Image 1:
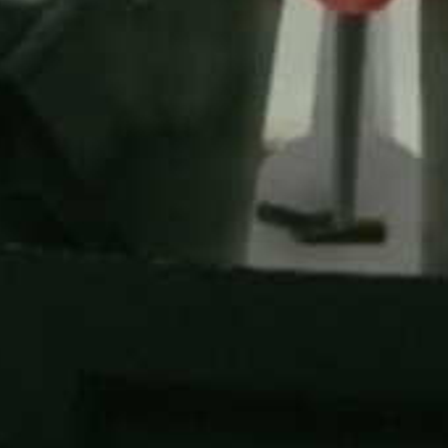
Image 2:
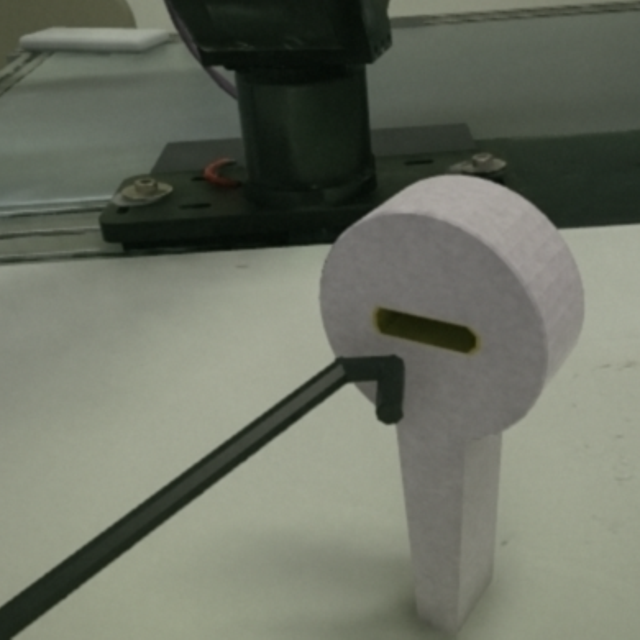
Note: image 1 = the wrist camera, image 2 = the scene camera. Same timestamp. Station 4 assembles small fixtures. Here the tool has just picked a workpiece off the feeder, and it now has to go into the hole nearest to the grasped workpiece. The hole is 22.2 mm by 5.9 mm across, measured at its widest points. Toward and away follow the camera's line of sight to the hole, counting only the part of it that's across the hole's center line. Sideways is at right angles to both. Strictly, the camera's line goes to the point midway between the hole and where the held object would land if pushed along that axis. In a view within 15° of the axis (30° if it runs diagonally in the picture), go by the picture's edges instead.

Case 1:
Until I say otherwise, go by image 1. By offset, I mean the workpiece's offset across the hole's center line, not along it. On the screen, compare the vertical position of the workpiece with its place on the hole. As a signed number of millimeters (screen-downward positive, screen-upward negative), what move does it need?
-2.0 mm
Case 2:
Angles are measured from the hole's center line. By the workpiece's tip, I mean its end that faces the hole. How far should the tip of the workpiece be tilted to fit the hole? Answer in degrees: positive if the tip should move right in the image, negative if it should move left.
+15°
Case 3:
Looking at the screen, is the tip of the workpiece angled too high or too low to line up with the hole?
Too low
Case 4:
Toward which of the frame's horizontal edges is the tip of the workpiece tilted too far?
Toward the bottom edge
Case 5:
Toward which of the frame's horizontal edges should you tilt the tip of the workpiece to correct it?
Toward the top edge
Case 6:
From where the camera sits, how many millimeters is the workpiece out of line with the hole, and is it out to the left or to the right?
2.9 mm, to the left
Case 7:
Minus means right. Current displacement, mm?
2.9 mm
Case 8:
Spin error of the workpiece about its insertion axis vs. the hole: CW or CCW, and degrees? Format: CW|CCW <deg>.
CCW 5
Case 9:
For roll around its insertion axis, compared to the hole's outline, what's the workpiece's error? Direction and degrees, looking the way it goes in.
Counterclockwise 5°
